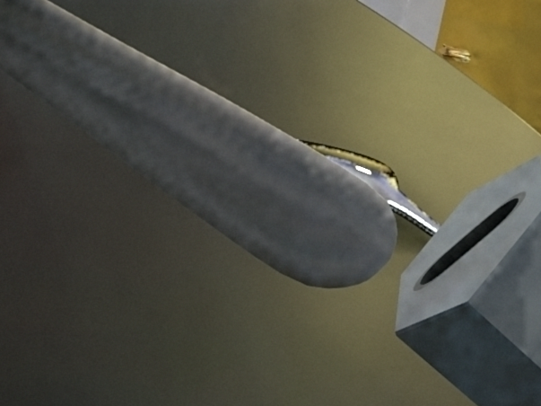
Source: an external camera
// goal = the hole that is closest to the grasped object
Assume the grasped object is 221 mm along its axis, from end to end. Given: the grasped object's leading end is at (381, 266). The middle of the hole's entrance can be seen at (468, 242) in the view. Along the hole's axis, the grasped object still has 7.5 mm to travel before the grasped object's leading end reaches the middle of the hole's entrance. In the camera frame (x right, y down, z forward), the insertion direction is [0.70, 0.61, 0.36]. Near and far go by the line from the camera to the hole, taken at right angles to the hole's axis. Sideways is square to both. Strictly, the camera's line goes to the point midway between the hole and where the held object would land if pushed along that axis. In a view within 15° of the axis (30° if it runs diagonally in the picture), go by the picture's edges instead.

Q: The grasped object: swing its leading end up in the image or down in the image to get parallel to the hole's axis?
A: Down
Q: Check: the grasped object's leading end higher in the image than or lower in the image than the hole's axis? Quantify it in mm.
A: Lower, 12.3 mm
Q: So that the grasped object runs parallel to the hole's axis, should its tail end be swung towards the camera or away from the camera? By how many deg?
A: Away, 11°
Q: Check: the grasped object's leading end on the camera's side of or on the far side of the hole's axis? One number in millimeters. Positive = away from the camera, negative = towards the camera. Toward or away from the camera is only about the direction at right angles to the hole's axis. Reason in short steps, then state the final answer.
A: Leading end at (381, 266), hole at (468, 242)
Gap along the axis ≈ 7.5 mm
Pushed straight in, it lands at (414, 296)
Its miss has a component of 4.0 px away from the camera
Scale that way ≈ 2.03 px/mm
Offset = 4.0 / 2.03 = 2.0 mm
Answer: 2.0
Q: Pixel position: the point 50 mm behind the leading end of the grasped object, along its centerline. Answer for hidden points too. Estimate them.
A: (108, 91)
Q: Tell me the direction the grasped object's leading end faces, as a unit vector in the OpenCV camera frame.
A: [0.73, 0.45, 0.52]
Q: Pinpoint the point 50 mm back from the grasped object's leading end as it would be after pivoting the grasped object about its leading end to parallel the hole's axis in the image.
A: (133, 47)
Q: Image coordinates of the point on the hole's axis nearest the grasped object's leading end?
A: (435, 212)
